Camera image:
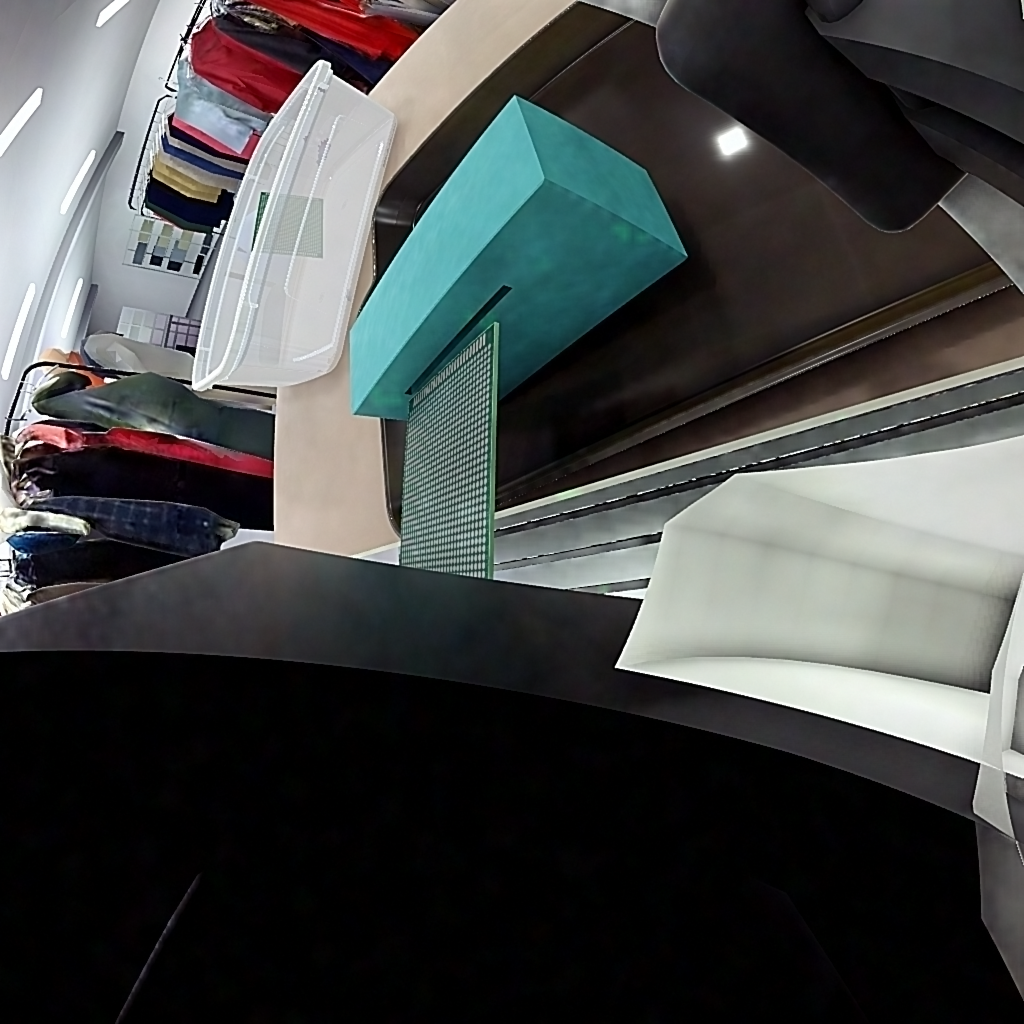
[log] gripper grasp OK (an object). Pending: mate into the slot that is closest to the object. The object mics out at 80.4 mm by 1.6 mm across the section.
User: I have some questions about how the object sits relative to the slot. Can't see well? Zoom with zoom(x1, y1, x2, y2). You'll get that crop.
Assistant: zoom(200, 210, 670, 680)
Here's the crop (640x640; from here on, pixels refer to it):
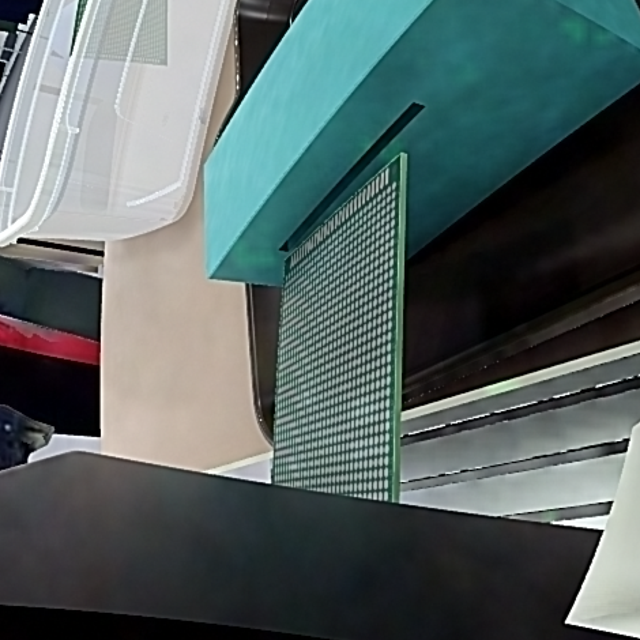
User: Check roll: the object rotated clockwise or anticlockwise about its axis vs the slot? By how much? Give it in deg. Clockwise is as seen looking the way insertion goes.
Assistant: 4° anticlockwise
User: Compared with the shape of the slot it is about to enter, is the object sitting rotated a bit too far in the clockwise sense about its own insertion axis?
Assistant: No
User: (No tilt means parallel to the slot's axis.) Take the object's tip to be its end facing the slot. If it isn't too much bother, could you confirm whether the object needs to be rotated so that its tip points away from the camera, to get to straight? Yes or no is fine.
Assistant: Yes
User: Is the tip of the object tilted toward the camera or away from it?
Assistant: toward
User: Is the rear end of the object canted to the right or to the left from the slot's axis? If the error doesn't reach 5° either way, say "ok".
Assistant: left
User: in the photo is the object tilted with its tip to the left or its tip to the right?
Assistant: right
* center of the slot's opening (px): (340, 186)
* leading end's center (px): (335, 214)
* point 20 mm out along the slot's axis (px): (348, 245)
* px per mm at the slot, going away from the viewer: 1.8
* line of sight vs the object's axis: 64°
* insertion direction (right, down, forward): [-0.16, -0.96, 0.23]
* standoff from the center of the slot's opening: 9 mm
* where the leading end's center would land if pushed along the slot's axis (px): (332, 188)
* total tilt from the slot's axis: 10°
